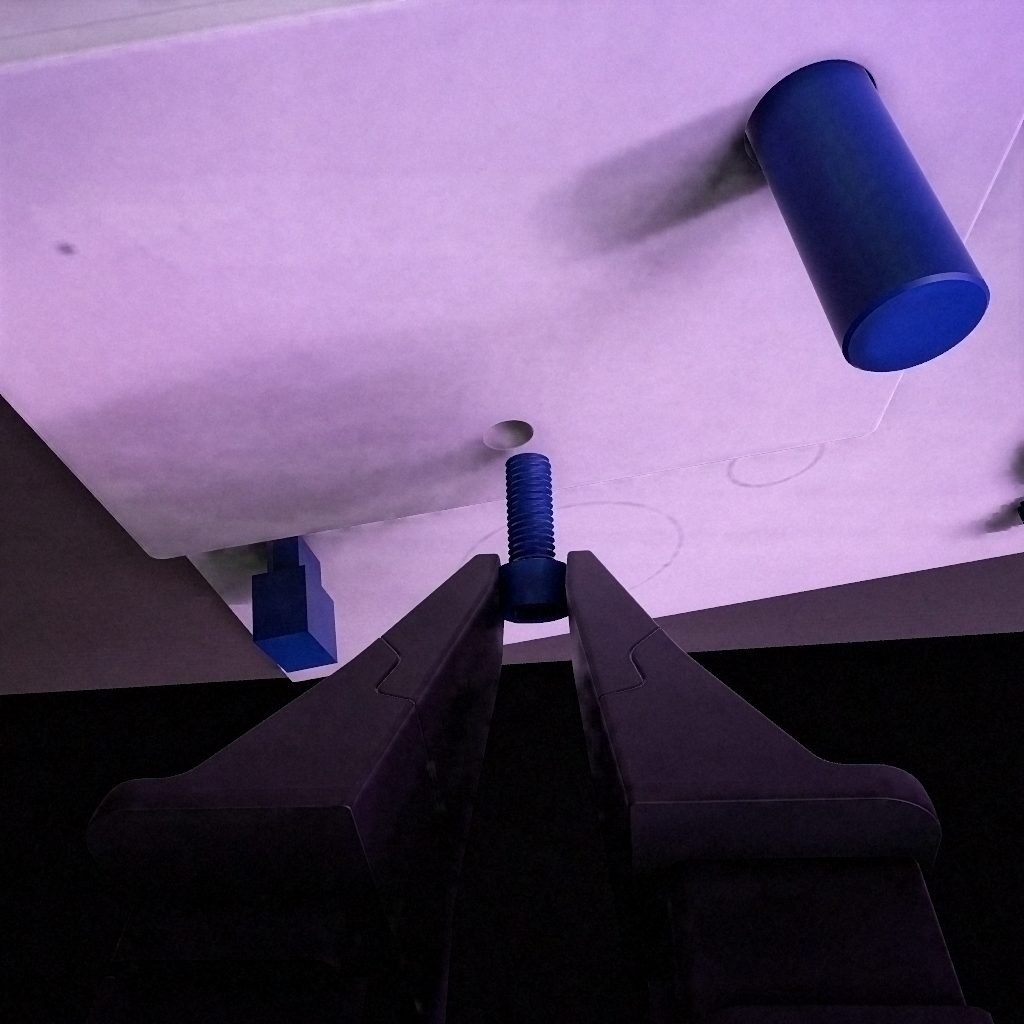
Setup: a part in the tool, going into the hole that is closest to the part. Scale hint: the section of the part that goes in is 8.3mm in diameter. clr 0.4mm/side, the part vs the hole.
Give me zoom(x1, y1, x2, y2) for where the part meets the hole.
zoom(380, 300, 690, 610)
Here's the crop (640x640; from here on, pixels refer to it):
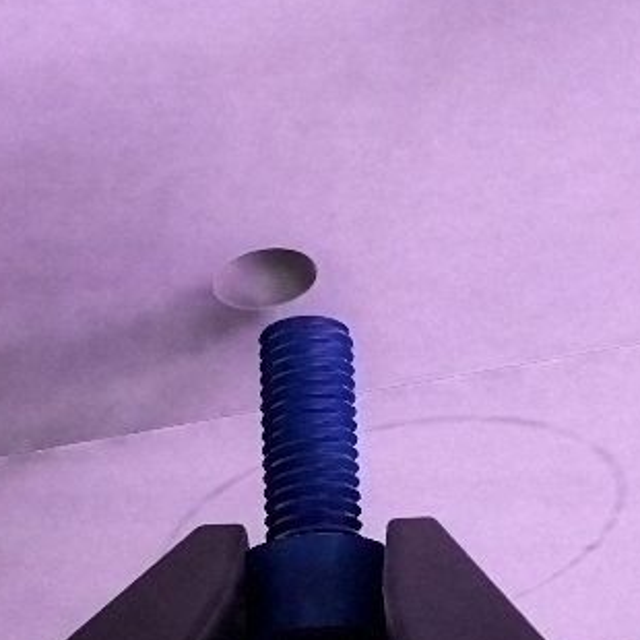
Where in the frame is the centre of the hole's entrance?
(265, 280)
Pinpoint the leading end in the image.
(305, 335)
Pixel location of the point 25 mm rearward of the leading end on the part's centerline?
(321, 611)
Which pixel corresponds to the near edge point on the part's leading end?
(301, 315)
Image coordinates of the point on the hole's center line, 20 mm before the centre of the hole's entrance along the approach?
(303, 475)
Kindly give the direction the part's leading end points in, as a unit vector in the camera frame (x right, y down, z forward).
[-0.04, -0.93, 0.37]
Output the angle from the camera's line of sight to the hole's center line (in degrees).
56 degrees
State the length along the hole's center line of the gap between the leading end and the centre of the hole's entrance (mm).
6 mm
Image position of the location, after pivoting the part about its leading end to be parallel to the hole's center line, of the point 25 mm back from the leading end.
(357, 592)
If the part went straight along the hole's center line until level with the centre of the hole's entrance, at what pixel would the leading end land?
(293, 275)
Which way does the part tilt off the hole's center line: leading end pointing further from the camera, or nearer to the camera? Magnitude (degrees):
nearer, 8 degrees
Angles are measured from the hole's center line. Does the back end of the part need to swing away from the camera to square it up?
No
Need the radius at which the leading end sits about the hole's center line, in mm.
3 mm
